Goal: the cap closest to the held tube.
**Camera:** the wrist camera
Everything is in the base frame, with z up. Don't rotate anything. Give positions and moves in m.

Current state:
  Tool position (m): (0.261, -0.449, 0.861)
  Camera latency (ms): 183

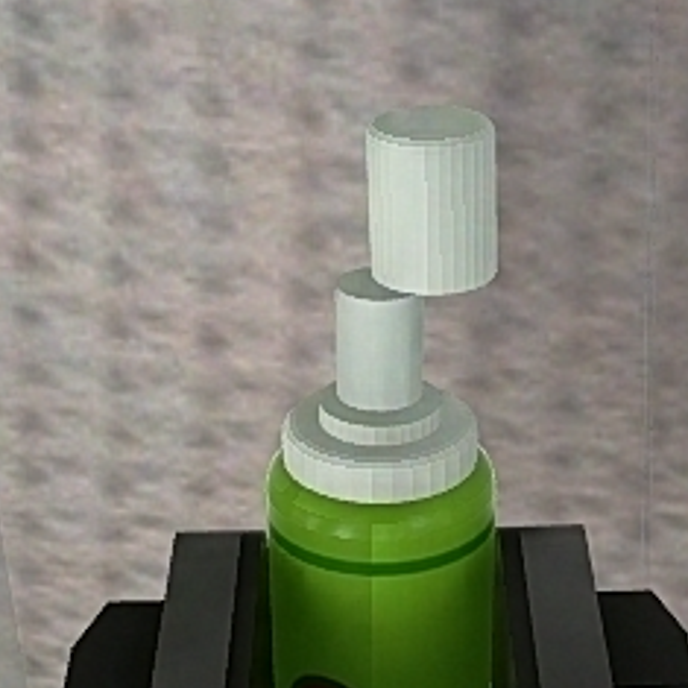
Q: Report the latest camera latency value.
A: 183 ms
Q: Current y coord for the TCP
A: -0.449
